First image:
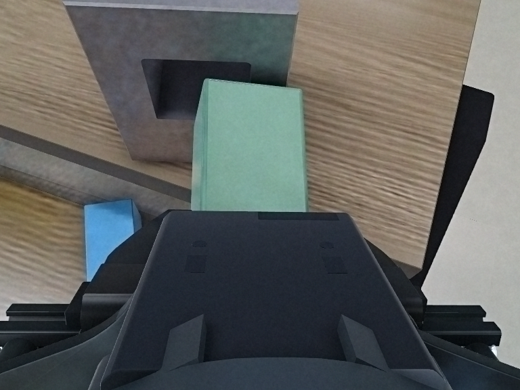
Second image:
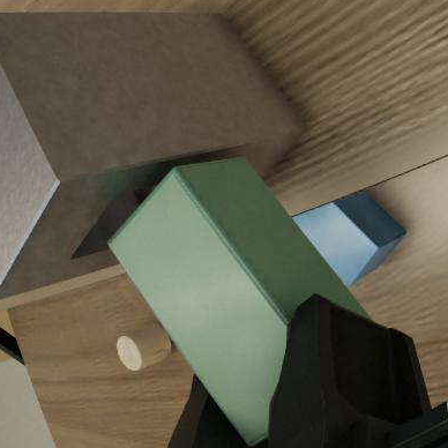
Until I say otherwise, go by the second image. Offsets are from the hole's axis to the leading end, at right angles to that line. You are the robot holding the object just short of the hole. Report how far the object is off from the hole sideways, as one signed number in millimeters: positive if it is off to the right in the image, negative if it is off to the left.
+10.5 mm
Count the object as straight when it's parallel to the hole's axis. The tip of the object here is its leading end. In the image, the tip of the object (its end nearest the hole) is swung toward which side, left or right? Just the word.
left
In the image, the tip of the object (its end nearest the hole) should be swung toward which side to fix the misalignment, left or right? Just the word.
right
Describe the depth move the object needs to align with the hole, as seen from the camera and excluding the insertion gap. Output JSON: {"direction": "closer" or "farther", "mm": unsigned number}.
{"direction": "farther", "mm": 10.4}
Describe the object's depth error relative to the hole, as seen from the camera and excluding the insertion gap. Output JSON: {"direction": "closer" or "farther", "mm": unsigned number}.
{"direction": "closer", "mm": 10.4}
